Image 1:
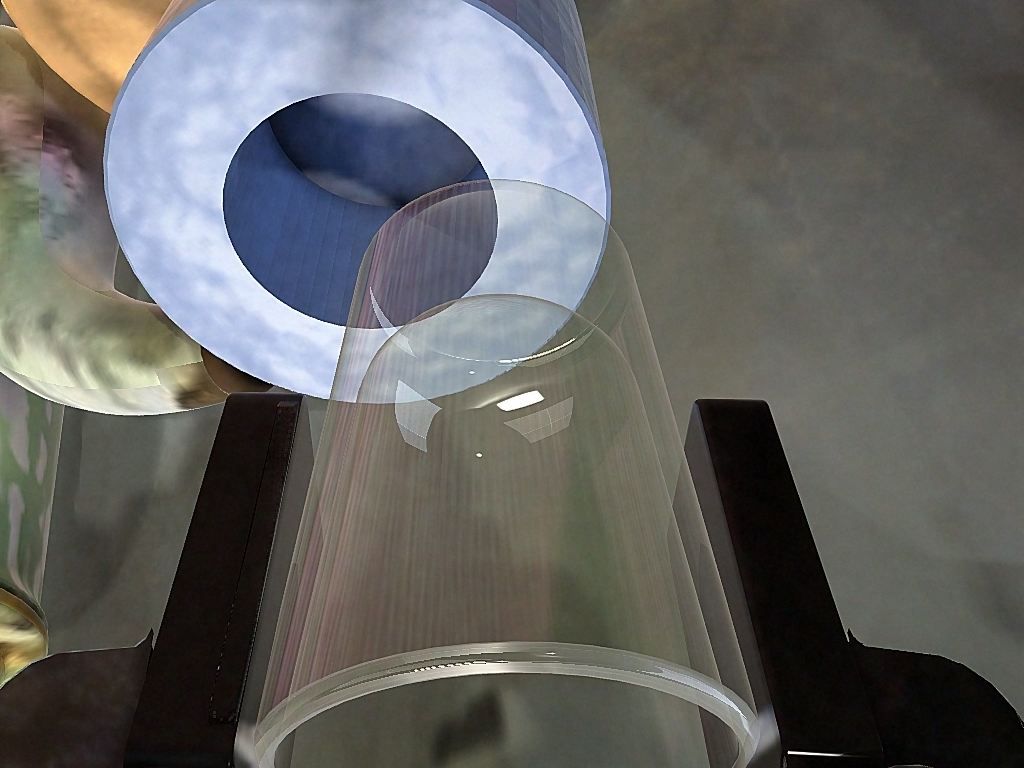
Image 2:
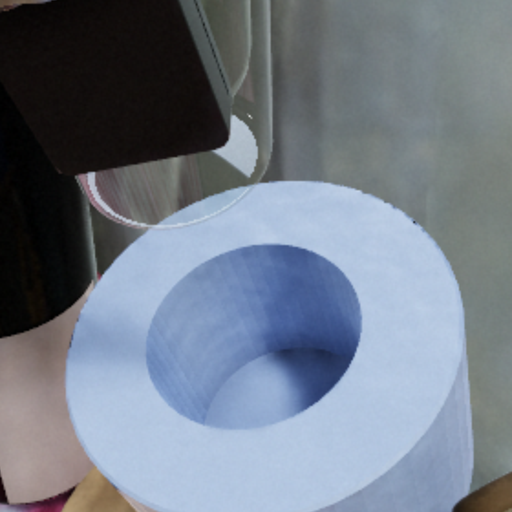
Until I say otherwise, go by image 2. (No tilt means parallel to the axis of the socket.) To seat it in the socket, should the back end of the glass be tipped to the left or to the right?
left
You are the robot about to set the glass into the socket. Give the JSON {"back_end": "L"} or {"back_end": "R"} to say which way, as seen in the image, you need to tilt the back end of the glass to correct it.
{"back_end": "L"}
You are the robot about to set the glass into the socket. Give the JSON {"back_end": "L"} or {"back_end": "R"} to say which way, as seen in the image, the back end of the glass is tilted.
{"back_end": "R"}
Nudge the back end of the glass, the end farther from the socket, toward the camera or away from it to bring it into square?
Away from it
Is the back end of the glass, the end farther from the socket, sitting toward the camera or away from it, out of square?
Toward the camera
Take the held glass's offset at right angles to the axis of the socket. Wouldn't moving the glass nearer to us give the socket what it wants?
Yes
